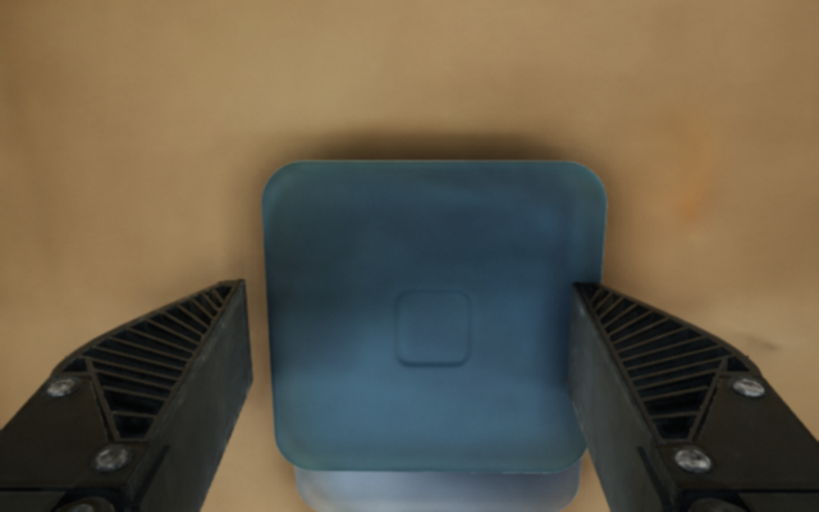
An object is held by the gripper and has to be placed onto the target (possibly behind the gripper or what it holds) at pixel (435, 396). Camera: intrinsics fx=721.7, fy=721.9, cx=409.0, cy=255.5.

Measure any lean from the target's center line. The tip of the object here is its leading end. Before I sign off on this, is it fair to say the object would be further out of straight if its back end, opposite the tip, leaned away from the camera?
No

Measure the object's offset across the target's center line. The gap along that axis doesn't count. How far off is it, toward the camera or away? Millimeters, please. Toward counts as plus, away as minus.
+22.7 mm

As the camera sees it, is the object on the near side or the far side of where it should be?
the near side

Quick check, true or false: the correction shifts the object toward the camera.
False

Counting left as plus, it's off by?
0.8 mm

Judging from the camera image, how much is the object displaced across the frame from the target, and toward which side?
0.8 mm toward the left
